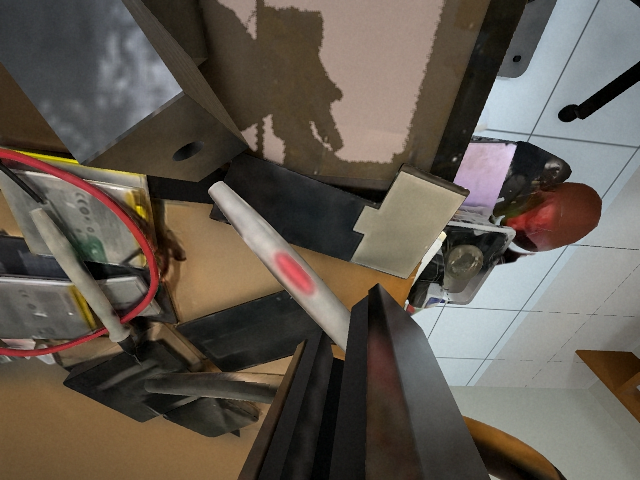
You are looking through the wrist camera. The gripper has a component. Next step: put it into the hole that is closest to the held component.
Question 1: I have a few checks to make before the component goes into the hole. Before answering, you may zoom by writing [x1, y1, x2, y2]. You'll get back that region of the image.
[110, 120, 300, 310]
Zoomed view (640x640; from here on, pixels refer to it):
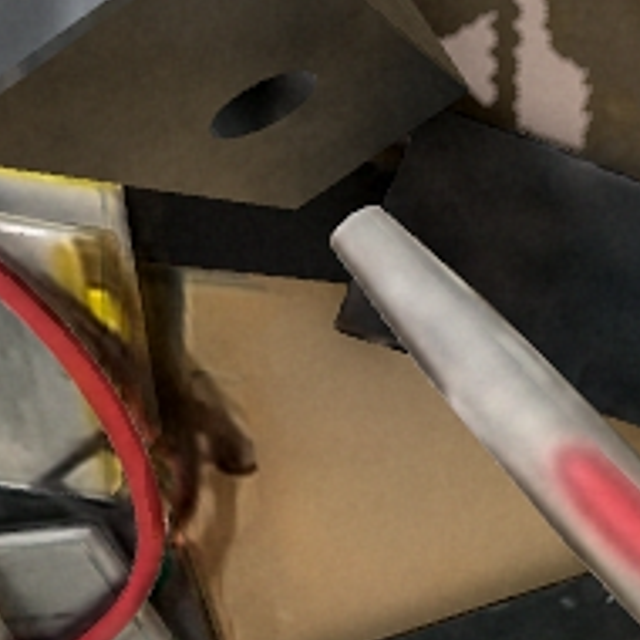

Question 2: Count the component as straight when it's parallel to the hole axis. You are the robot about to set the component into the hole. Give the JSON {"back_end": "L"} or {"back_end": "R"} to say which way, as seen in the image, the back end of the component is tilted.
{"back_end": "R"}

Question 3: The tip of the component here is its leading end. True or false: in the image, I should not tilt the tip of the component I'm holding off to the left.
True

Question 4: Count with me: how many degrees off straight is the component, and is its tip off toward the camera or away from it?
9 degrees, away from the camera.

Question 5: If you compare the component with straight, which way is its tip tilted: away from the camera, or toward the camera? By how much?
Away from the camera, 9 degrees

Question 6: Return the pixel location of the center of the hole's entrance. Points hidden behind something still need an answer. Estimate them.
[264, 105]

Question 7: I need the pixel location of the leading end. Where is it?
[355, 227]

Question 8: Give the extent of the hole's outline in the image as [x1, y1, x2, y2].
[210, 70, 316, 138]

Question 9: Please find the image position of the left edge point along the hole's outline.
[211, 134]

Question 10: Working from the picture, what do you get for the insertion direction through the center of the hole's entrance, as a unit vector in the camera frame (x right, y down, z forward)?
[-0.55, -0.83, -0.14]

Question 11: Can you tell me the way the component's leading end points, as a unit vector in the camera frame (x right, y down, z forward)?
[-0.67, -0.74, 0.00]

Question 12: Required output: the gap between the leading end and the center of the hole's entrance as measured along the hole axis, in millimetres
13.8 mm

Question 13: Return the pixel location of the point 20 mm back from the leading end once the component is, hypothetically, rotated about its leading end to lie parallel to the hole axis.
[475, 398]

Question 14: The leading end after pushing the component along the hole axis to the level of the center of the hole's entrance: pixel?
[268, 102]
